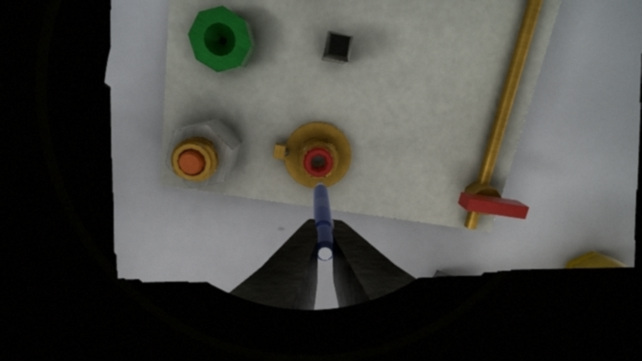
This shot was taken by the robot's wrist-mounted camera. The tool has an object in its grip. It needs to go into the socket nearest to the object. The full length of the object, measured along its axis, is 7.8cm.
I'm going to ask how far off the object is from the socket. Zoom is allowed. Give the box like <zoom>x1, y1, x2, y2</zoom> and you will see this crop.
<zoom>260, 120, 360, 220</zoom>
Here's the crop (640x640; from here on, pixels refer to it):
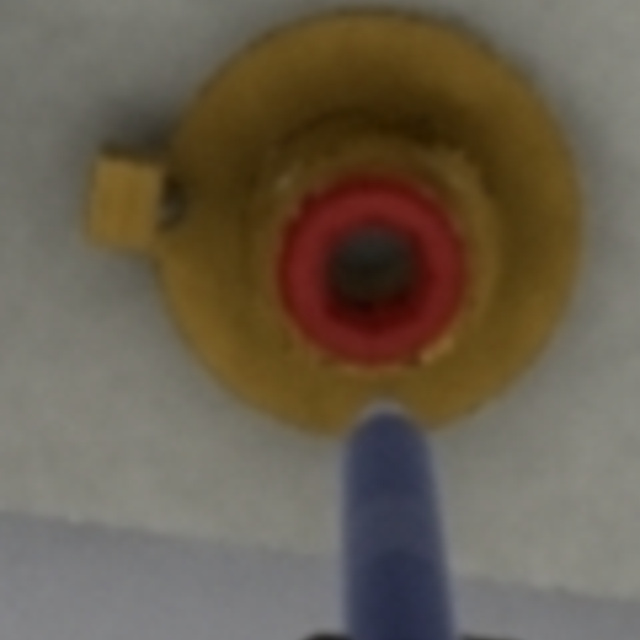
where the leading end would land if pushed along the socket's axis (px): (377, 350)
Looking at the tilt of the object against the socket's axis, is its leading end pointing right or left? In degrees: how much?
right, 0.4 degrees
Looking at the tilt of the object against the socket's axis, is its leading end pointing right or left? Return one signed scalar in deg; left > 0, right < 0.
-0.4
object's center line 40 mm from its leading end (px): (396, 594)
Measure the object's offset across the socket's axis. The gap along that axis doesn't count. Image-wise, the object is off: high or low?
Low
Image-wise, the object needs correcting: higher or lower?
Higher
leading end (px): (384, 418)
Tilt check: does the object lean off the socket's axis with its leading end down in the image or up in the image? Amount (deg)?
up, 1.3 degrees
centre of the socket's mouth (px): (373, 275)
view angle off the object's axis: 17.6 degrees
